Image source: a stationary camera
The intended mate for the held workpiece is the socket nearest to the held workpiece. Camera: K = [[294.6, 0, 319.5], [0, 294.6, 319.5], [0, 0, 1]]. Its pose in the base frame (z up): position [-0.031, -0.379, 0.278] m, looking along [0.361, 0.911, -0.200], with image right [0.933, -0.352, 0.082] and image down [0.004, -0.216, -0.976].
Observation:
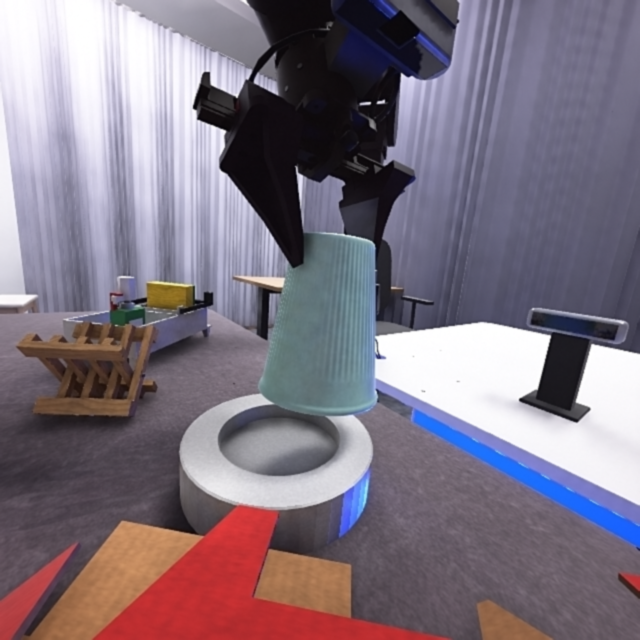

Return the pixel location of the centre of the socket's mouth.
(280, 433)
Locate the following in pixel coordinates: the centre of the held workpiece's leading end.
(317, 389)
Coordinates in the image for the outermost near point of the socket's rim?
(273, 475)
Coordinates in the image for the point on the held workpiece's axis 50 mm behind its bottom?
(325, 321)
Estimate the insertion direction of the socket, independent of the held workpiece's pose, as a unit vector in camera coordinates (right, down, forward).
[-0.08, 0.98, 0.20]
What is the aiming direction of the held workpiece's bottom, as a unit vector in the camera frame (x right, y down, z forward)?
[-0.11, 0.99, 0.12]
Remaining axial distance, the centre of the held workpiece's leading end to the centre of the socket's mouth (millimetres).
33 mm
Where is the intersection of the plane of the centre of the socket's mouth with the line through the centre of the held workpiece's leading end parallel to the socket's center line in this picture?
(314, 431)
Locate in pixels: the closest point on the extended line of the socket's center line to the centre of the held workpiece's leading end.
(283, 390)
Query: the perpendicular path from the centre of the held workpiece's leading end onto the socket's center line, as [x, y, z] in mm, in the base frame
[-24.7, 3.9, 0.0]
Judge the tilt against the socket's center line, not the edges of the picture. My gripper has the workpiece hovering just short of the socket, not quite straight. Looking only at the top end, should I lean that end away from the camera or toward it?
Toward the camera.
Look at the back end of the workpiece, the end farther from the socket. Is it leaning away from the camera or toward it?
Away
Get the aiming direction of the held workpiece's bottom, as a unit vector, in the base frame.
[-0.05, -0.06, -1.00]
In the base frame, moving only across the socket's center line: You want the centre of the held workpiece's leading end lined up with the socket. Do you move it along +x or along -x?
-x
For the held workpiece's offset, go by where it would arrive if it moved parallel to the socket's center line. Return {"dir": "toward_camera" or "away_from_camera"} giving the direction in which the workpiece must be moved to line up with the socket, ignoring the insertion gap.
{"dir": "toward_camera"}
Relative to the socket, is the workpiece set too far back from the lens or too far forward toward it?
Too far back from the lens, 4 mm.
